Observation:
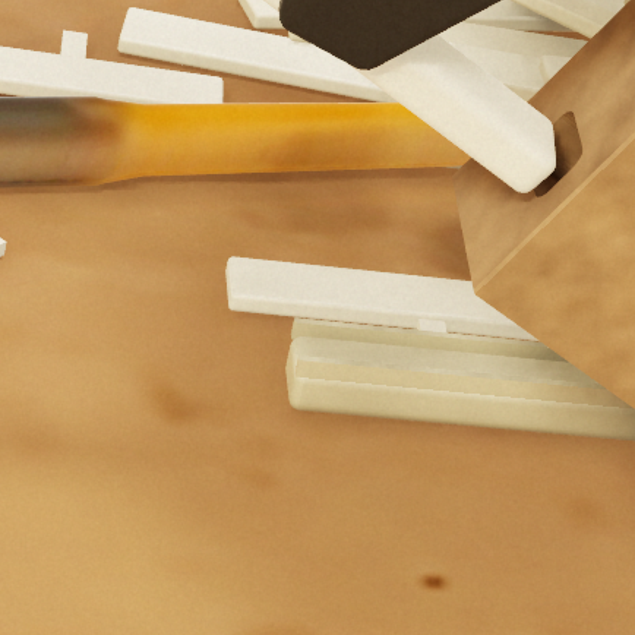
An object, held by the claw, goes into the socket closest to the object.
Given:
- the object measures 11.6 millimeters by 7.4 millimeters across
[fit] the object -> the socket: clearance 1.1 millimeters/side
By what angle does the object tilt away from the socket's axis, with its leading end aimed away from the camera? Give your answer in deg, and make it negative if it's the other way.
1
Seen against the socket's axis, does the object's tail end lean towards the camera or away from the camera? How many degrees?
1° towards
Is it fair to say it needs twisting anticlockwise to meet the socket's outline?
Yes
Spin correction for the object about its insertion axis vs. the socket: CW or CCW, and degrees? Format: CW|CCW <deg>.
CCW 6
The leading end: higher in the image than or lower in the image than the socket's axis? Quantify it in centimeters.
0.2 cm lower
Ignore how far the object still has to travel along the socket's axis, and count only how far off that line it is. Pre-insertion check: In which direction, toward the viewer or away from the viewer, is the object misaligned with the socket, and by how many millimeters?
Toward the viewer, 1 mm
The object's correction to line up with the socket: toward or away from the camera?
Away
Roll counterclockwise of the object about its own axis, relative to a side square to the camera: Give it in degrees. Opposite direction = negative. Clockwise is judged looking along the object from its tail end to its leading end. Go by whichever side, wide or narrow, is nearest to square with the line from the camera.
-26
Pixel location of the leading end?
(541, 161)
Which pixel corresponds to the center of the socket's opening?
(554, 153)
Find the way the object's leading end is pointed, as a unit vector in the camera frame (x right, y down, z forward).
[0.69, 0.58, 0.44]
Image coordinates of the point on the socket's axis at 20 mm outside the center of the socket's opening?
(448, 73)
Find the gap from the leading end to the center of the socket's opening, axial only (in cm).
0.1
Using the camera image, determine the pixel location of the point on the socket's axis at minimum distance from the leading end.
(547, 148)
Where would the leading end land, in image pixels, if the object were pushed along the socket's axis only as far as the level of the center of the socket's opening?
(548, 166)
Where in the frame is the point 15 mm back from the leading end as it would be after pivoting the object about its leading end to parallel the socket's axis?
(461, 101)
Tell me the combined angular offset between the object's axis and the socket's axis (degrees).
1
